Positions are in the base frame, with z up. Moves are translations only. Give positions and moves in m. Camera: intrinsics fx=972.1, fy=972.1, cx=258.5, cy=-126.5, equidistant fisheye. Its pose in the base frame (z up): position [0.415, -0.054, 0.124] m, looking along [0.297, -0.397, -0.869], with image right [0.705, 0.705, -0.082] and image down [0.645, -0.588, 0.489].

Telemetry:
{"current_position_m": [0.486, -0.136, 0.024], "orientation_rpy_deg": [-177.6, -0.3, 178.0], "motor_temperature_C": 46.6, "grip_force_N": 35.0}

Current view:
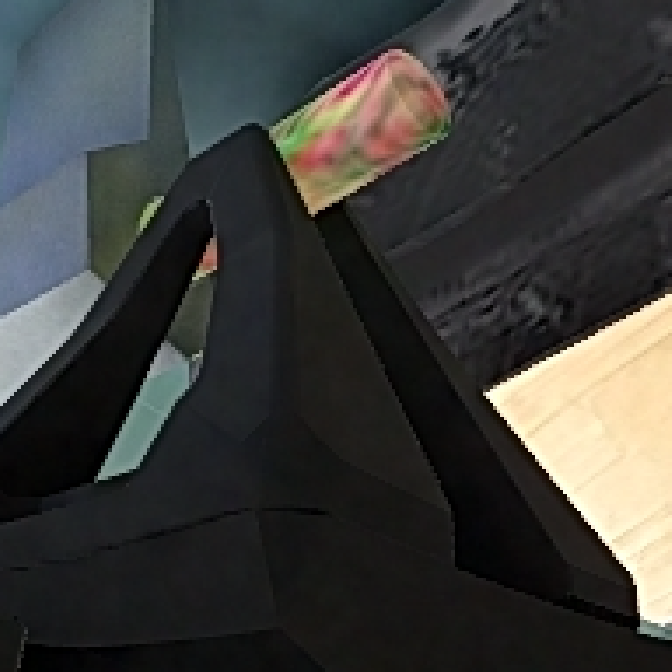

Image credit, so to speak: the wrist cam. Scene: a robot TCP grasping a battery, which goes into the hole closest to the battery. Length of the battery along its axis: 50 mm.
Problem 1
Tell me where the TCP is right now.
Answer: [0.486, -0.136, 0.024]
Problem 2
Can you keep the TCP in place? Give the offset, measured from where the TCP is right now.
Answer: [0.000, 0.000, 0.000]
